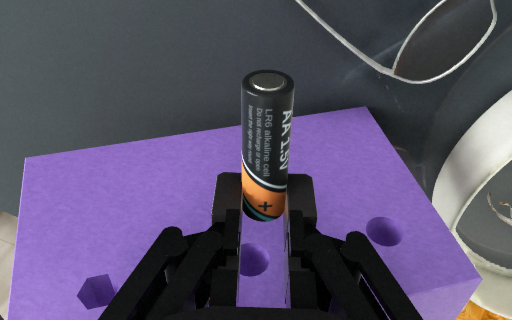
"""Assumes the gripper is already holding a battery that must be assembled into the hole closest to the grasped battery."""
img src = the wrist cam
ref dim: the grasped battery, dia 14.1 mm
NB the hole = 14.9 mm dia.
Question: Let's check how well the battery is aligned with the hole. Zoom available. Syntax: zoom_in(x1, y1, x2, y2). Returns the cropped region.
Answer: zoom_in(180, 10, 460, 290)
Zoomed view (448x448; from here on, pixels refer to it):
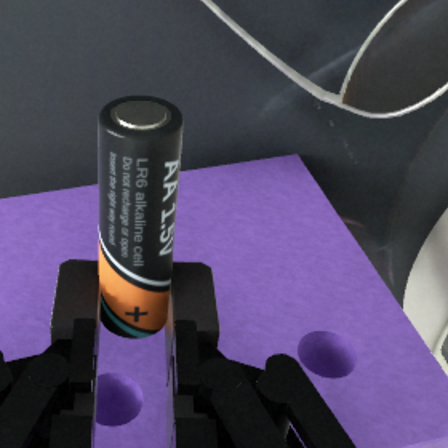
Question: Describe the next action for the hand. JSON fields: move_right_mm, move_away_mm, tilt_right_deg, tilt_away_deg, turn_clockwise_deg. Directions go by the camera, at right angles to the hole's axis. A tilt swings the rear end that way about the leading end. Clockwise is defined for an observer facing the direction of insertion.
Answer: {"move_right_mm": -4.0, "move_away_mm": 3.0, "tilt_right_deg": 1, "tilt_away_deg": -5, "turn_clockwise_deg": 0}
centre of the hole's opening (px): (112, 399)
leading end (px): (133, 319)
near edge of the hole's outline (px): (110, 426)
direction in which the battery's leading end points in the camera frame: [-0.02, 0.77, 0.64]
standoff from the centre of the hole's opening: 33.7 mm
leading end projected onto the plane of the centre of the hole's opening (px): (128, 410)
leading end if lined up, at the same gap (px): (114, 307)
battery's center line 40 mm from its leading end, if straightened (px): (141, 168)
